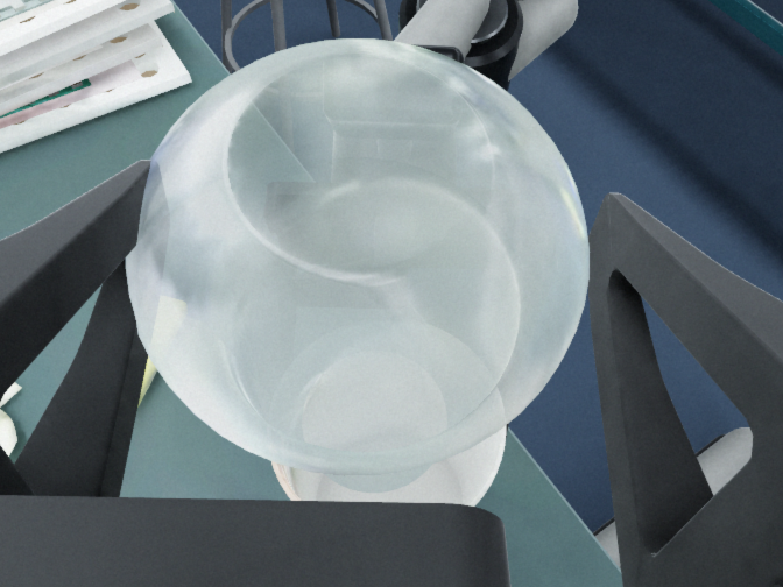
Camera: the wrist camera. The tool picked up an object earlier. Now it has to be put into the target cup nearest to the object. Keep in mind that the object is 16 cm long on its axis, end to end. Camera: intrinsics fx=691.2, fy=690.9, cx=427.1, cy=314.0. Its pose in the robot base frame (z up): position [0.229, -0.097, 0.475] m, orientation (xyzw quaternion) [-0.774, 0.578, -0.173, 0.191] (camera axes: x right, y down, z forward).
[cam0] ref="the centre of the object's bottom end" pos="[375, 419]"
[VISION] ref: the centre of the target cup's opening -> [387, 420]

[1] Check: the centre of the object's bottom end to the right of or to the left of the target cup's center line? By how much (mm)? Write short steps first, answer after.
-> Lower end at [375, 419], target cup at [387, 420]
Gap along the axis ≈ 5.8 mm
Pushed straight in, it lands at [375, 424]
Its miss has a component of 12.0 px left
Scale that way ≈ 2.73 px/mm
Offset = 12.0 / 2.73 = 4.4 mm
Answer: left, 4.4 mm

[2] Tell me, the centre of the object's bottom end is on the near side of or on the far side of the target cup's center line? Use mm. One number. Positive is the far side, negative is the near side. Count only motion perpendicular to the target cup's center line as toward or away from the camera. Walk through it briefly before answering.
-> Lower end at [375, 419], target cup at [387, 420]
Gap along the axis ≈ 5.8 mm
Pushed straight in, it lands at [375, 424]
Its miss has a component of 3.9 px to the near side
Scale that way ≈ 2.58 px/mm
Offset = 3.9 / 2.58 = 1.5 mm
Answer: -1.5

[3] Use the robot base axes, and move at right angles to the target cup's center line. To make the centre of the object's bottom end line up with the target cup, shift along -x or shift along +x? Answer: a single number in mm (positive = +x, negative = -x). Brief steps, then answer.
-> Move right ≈ 4.4 mm, along [0.33, -0.94, 0.00]
Move to the far side ≈ 1.5 mm, along [0.94, 0.33, 0.00]
x: 4.4 × 0.33 + 1.5 × 0.94 = 2.9 mm
Answer: 2.9

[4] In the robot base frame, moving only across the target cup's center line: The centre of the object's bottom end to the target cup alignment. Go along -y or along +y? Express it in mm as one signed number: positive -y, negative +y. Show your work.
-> Move right ≈ 4.4 mm, along [0.33, -0.94, 0.00]
Move to the far side ≈ 1.5 mm, along [0.94, 0.33, 0.00]
y: 4.4 × -0.94 + 1.5 × 0.33 = -3.6 mm
Answer: 3.6

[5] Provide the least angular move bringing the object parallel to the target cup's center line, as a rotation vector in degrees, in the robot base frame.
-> [-2, 7, 0]

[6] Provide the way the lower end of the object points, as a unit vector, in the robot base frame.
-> [0.12, 0.04, -0.99]

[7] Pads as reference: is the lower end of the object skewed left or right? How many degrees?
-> right, 4 deg

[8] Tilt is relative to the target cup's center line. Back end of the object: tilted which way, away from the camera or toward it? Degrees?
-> Toward the camera, 7°

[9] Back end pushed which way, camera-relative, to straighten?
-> Away from the camera.
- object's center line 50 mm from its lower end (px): [372, 377]
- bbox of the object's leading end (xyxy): [302, 350, 447, 493]
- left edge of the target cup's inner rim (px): [271, 425]
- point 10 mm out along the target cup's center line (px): [387, 410]
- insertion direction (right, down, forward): [-0.05, 0.50, 0.87]
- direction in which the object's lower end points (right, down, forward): [-0.05, 0.38, 0.92]
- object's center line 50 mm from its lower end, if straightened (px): [371, 357]
